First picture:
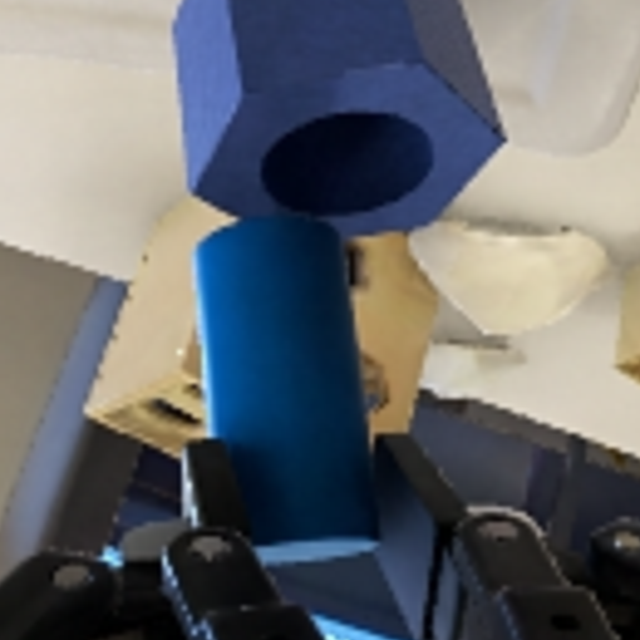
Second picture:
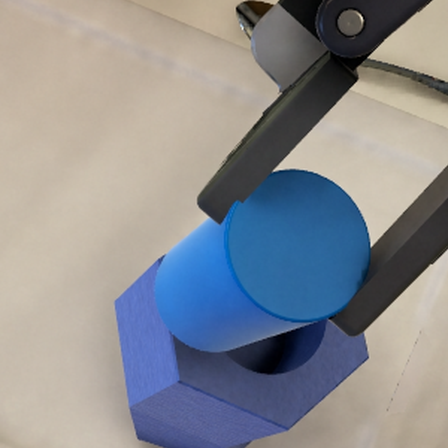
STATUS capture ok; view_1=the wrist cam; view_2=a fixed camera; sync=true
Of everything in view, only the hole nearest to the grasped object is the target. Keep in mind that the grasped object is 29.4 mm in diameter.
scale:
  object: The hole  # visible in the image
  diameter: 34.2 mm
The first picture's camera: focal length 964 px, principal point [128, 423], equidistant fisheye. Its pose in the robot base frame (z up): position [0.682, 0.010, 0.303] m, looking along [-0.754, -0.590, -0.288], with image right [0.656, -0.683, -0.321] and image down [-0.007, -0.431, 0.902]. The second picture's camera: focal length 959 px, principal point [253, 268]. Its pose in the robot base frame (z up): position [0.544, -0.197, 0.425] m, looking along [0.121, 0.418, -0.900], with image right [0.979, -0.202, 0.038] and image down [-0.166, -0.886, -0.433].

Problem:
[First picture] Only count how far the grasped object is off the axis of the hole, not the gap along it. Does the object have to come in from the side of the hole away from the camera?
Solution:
Yes
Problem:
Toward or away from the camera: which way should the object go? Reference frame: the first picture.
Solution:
Toward the camera
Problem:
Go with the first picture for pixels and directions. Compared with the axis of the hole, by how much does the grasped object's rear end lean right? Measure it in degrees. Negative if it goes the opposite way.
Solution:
-0.9
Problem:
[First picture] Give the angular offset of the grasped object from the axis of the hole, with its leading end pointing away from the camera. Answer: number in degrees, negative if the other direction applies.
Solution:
-6.3
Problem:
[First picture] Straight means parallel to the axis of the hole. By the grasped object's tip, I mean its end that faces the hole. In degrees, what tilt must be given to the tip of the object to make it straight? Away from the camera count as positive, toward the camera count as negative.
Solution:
+6.3°
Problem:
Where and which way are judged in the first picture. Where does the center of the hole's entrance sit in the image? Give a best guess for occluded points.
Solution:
[348, 167]
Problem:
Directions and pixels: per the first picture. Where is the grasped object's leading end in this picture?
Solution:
[268, 248]
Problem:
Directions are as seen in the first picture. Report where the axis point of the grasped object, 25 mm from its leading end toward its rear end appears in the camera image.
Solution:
[282, 370]
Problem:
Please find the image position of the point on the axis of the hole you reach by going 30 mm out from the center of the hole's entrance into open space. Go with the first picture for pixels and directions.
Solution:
[373, 303]
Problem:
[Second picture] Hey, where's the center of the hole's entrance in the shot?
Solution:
[267, 309]
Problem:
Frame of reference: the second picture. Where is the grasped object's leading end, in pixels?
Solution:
[212, 292]
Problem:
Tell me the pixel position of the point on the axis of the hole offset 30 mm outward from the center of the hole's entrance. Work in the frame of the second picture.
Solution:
[316, 280]
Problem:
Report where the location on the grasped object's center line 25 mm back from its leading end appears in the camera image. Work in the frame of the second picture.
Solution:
[244, 274]
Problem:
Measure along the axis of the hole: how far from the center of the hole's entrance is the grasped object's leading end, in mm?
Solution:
11.3 mm
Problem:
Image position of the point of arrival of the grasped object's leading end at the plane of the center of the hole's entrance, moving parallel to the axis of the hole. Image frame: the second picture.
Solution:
[198, 302]
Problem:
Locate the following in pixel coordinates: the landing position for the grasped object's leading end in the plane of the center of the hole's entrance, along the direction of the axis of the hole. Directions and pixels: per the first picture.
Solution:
[262, 200]
